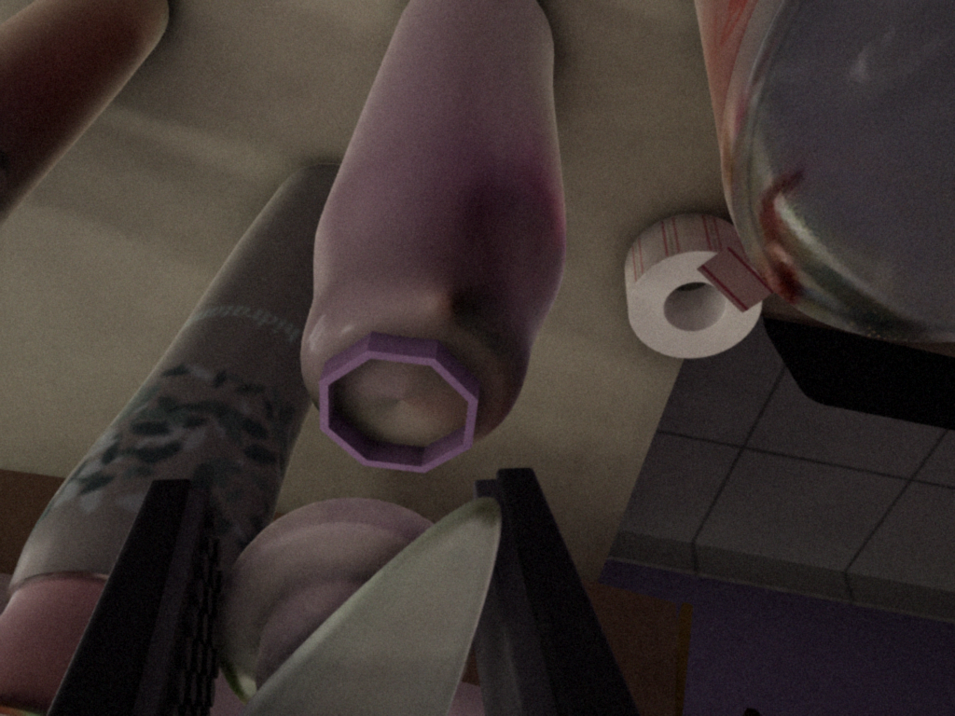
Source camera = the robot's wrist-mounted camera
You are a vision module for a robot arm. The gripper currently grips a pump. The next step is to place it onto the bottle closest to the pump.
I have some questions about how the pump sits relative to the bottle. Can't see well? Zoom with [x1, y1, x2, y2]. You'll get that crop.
[100, 156, 660, 716]
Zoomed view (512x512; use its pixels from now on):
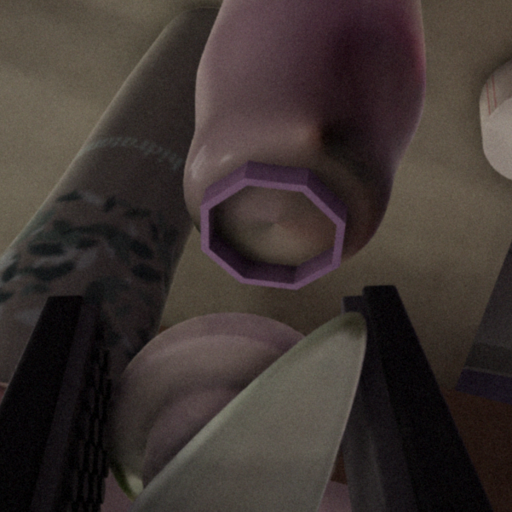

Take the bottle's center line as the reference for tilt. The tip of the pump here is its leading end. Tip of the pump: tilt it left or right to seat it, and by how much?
Right by 4°

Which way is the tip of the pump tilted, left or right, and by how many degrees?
Left, 4 degrees

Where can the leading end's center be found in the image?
[231, 410]

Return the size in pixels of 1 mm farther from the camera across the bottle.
4.2

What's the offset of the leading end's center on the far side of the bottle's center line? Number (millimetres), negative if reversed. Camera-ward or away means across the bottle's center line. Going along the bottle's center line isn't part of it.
-0.1

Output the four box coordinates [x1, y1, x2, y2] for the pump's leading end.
[117, 308, 344, 505]

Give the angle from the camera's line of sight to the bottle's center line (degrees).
44

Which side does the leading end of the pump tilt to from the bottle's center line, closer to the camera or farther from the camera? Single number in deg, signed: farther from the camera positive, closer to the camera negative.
24

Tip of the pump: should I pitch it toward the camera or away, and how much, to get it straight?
Toward, 24°

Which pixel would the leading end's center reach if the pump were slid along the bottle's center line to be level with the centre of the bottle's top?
[271, 237]

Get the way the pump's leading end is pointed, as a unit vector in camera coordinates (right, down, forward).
[-0.09, -0.29, 0.95]

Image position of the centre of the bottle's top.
[272, 238]
